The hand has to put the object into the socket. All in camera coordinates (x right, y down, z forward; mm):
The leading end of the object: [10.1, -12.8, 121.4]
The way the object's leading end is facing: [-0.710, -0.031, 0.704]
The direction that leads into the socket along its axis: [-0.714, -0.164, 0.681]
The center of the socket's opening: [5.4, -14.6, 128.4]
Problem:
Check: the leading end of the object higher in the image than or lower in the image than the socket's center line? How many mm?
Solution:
0 mm

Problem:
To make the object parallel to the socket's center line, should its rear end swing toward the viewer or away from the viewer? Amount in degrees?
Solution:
away, 1.1°

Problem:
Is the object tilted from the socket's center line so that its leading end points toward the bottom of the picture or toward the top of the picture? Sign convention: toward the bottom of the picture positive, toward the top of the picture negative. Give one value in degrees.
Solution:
7.7

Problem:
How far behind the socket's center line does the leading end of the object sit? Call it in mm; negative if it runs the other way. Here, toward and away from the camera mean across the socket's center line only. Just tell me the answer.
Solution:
-2
